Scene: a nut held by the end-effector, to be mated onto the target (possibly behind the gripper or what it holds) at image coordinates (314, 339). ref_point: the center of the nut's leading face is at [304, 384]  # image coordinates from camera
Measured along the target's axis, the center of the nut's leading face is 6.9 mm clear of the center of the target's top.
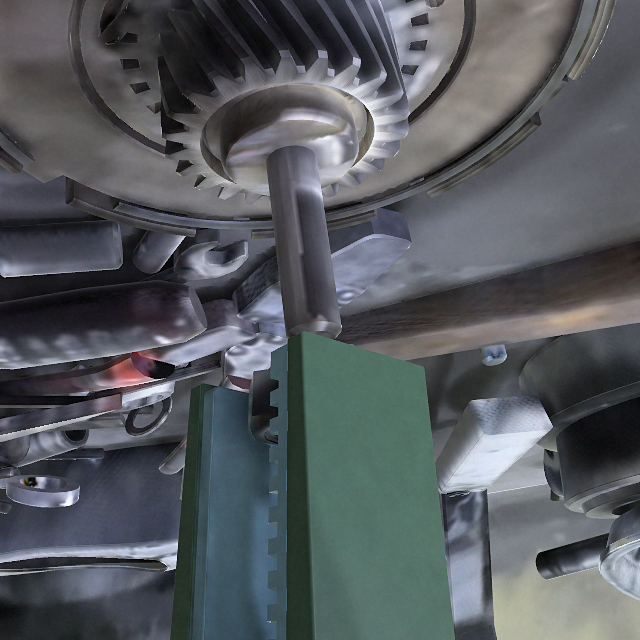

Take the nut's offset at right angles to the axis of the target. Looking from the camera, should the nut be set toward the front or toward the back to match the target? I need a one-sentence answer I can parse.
It should be set toward the front.
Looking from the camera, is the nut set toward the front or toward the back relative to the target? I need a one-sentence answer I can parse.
It is set toward the back.
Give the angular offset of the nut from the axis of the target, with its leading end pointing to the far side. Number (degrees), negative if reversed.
+2
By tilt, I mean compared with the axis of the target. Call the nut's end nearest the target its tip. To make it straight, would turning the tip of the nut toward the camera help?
Yes
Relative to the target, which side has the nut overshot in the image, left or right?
Left
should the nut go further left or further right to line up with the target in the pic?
further right
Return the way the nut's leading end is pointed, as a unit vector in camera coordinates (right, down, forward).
[0.00, -0.91, 0.42]
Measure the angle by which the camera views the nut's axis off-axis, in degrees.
70
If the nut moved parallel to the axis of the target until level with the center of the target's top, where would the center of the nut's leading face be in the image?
[299, 344]
